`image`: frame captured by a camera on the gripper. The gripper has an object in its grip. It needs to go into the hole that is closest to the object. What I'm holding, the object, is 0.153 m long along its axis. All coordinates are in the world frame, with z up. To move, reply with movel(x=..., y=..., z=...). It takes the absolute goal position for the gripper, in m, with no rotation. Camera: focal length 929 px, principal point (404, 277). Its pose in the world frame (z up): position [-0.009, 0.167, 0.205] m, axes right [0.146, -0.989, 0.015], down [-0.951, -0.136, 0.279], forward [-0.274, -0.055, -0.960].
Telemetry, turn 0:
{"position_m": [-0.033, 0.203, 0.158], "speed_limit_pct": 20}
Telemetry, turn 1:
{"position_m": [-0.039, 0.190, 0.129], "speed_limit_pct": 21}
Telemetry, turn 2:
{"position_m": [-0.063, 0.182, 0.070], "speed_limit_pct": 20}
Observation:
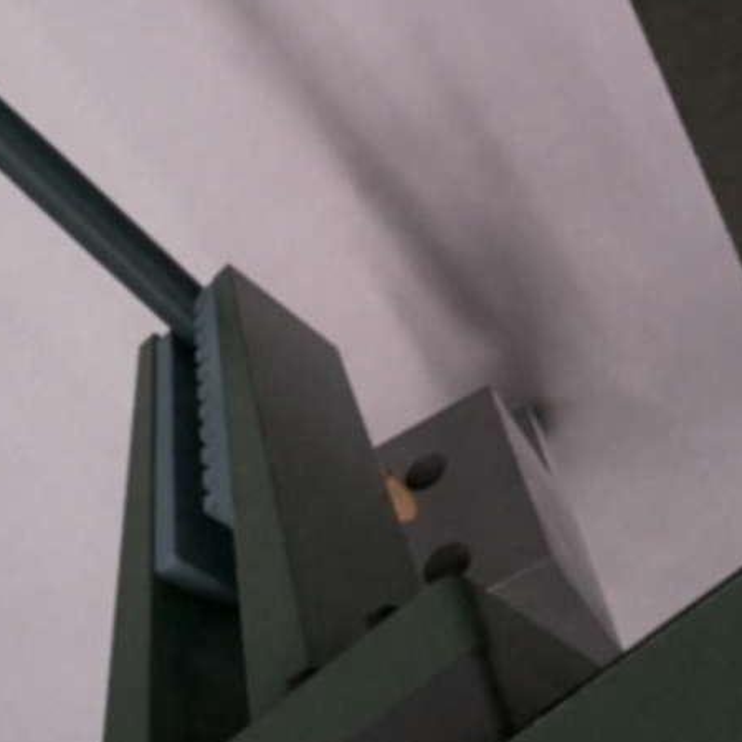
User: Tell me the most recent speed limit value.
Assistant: 20%

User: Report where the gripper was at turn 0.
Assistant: [-0.033, 0.203, 0.158]

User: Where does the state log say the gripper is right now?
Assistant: [-0.063, 0.182, 0.070]

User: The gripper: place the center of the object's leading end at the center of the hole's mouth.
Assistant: movel(x=-0.072, y=0.175, z=0.067)
